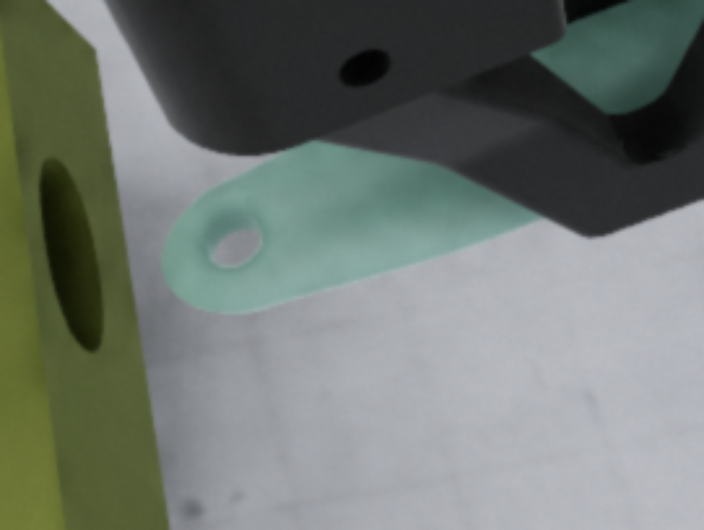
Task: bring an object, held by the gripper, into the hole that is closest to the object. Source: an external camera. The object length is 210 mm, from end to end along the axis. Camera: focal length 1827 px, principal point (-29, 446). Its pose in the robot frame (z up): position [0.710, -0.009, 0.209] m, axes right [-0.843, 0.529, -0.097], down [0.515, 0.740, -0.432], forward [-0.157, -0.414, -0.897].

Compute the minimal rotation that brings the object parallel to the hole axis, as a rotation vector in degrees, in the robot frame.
[1, 9, -7]
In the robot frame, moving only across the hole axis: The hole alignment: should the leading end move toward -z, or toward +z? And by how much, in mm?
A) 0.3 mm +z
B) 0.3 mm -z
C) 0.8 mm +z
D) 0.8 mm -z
C
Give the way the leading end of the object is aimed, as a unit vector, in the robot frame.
[0.90, -0.33, -0.30]
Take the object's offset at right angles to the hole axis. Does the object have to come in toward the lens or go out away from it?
out
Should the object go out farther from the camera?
Yes
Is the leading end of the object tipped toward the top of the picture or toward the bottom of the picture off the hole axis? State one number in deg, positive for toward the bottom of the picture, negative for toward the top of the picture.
2
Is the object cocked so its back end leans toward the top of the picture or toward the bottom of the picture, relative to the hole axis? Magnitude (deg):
2° up
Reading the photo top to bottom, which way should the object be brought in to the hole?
Toward the top
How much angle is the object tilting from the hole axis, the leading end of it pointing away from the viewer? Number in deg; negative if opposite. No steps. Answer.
-12
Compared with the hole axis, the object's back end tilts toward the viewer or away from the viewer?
away
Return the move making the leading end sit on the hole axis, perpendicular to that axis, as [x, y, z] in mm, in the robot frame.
[-2.6, -5.7, 0.8]
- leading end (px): (164, 276)
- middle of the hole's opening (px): (72, 253)
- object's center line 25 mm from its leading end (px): (396, 183)
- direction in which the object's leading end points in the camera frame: [-0.90, 0.35, 0.26]
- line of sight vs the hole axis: 68°
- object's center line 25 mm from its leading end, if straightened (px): (394, 192)
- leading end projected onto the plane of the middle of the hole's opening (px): (81, 306)
